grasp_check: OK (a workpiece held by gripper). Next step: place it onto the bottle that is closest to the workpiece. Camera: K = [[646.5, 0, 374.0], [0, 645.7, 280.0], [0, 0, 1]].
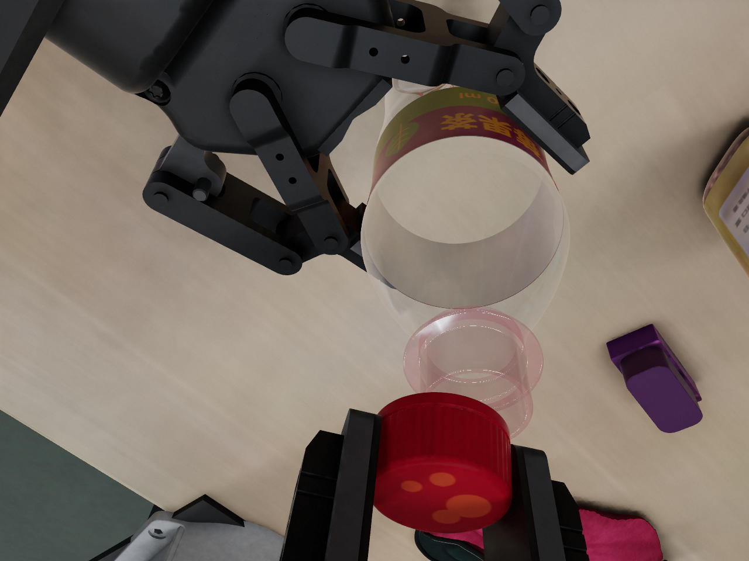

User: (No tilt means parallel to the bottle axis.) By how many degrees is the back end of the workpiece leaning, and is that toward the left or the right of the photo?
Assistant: 2°, toward the left.
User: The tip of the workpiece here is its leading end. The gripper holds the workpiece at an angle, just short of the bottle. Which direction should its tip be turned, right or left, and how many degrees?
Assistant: Left, 2 degrees
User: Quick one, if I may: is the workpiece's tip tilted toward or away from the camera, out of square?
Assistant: Toward
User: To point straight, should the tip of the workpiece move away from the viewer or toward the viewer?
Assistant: away
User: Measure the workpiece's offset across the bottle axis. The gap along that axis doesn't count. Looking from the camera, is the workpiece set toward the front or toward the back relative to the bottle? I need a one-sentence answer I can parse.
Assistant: It is set toward the back.
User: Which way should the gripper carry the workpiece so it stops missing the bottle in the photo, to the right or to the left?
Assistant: It should carry it to the right.
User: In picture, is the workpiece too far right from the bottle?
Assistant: No
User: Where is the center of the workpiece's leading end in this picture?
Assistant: (440, 434)
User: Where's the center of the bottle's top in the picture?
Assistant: (475, 411)
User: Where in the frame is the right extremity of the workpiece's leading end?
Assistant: (509, 436)
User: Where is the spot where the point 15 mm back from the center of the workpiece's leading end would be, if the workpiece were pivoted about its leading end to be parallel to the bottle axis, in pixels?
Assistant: (439, 492)
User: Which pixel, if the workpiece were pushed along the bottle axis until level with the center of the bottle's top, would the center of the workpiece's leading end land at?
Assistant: (440, 415)
